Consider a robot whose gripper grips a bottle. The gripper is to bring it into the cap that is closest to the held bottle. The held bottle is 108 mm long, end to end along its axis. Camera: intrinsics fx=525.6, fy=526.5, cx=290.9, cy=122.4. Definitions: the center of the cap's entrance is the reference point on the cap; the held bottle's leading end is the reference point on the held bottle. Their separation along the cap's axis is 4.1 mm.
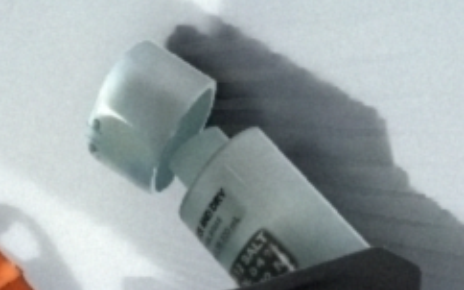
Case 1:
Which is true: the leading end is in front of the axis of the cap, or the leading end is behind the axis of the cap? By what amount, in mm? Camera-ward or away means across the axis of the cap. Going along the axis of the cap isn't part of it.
Unclear from this view: somewhere between 5.0 mm in front and 7.0 mm behind. I'd look again from closer, or from another side.
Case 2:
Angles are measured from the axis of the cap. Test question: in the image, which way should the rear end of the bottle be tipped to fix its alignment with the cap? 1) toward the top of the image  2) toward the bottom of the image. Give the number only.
1
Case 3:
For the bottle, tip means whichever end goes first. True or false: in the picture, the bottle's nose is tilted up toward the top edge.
True
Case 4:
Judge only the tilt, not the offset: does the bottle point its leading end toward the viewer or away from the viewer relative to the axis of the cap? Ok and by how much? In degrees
13 deg away
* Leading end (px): (195, 148)
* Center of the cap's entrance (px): (182, 142)
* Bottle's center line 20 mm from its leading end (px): (239, 198)
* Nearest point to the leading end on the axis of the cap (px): (194, 150)
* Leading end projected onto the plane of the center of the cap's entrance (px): (183, 141)
